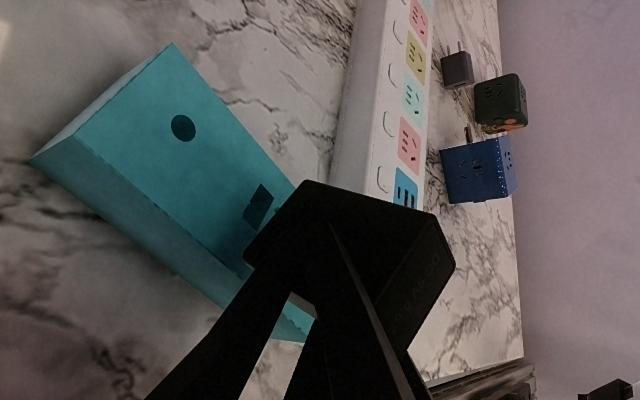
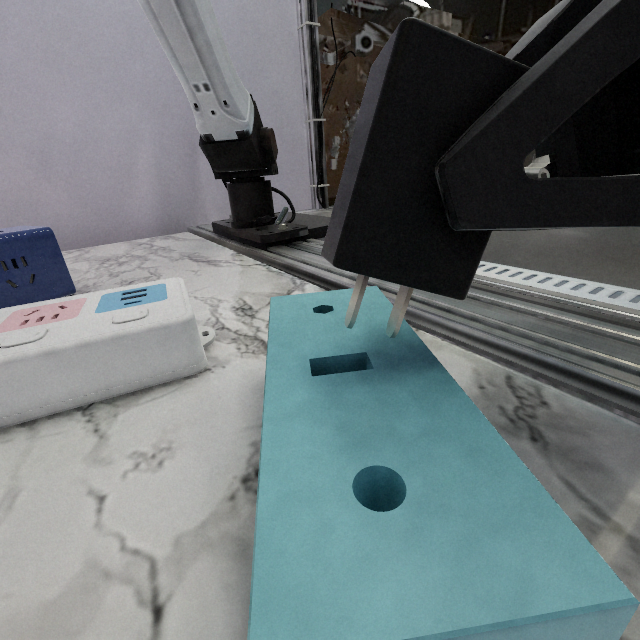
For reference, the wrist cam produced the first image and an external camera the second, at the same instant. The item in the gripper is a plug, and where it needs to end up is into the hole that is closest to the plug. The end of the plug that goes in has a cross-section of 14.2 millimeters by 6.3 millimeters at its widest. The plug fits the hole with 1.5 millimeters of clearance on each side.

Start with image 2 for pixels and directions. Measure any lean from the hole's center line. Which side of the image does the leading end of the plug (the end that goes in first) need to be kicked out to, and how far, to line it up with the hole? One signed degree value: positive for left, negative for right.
-19°
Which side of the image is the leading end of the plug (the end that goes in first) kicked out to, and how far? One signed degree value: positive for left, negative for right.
19°
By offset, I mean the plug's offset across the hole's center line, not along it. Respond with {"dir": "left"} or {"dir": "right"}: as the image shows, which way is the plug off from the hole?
{"dir": "right"}
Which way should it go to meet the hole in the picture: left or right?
Left
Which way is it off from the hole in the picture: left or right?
Right
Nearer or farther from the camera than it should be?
farther
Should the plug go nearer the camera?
Yes
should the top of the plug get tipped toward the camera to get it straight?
yes
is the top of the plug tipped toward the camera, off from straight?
no
